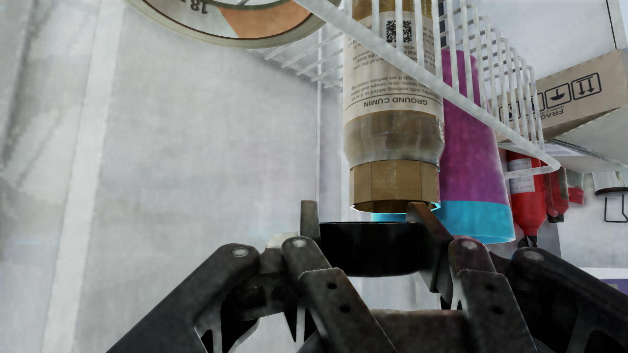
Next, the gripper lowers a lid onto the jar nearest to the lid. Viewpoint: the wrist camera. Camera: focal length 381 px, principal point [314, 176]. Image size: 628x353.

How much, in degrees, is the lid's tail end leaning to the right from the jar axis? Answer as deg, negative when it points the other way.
0.8
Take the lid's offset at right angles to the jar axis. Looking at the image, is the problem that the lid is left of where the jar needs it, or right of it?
It's left of it.
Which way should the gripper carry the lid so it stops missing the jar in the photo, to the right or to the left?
It should carry it to the right.
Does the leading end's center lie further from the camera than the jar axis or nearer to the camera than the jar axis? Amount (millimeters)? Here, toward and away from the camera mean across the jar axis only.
Unclear from this view: probably between 8.0 mm nearer and 4.0 mm further. A closer look or another angle would help.
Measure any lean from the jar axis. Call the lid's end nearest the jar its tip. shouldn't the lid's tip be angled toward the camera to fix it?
no
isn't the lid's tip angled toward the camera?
yes
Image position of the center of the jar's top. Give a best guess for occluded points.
[394, 207]
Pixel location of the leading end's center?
[365, 222]
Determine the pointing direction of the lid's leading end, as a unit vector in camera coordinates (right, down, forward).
[-0.01, -0.99, 0.10]
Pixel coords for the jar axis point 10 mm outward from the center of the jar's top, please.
[395, 231]
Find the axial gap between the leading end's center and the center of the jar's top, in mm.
6.6
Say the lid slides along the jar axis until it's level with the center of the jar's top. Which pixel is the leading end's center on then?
[365, 206]
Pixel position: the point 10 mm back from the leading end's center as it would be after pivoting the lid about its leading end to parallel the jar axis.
[365, 246]
